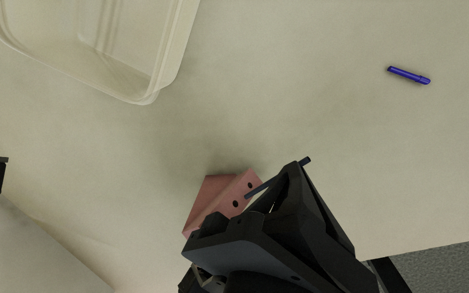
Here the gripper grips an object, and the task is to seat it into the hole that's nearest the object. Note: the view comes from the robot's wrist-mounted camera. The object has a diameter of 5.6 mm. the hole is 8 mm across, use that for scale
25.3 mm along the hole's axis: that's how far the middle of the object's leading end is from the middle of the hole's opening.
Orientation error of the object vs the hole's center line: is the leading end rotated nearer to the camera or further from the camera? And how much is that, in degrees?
Nearer, 8 degrees
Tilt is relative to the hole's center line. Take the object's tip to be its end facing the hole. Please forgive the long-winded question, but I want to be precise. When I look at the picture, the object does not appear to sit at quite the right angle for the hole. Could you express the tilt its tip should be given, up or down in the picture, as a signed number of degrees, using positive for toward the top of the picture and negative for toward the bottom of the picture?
+5°
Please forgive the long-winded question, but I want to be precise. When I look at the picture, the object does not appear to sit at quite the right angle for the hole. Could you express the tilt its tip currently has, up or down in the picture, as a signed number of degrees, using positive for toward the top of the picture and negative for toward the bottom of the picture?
-5°
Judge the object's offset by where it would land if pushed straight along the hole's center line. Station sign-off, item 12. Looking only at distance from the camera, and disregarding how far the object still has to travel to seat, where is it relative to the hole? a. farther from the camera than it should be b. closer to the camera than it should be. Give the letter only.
b
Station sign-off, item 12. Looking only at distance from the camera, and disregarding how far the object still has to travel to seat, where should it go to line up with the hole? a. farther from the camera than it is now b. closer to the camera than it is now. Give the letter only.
a
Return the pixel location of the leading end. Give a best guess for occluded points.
[245, 197]
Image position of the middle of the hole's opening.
[235, 203]
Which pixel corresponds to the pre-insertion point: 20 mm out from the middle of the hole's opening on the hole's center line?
[245, 199]
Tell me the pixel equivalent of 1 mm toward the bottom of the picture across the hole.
0.9
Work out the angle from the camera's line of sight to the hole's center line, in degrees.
40 degrees
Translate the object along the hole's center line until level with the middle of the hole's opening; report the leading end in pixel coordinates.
[232, 203]
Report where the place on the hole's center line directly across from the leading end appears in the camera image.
[248, 197]
